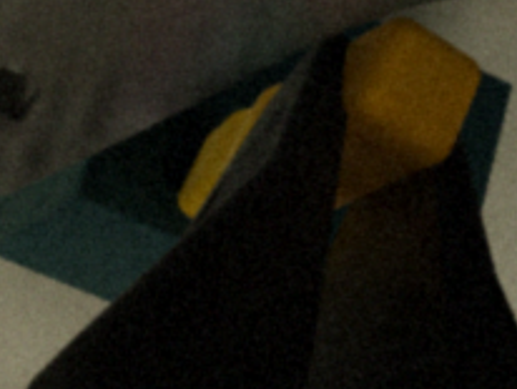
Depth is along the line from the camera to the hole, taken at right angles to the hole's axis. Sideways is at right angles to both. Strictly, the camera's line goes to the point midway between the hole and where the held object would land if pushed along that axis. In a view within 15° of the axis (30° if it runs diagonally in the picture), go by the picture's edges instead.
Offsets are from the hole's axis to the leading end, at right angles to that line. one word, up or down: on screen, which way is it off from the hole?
down
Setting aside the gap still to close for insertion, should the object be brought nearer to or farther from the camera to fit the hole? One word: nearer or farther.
farther
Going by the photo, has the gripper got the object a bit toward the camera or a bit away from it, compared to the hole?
A bit toward the camera, 4 mm.
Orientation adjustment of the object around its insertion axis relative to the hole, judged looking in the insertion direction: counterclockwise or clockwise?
counterclockwise
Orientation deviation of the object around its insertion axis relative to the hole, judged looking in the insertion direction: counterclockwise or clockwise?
clockwise
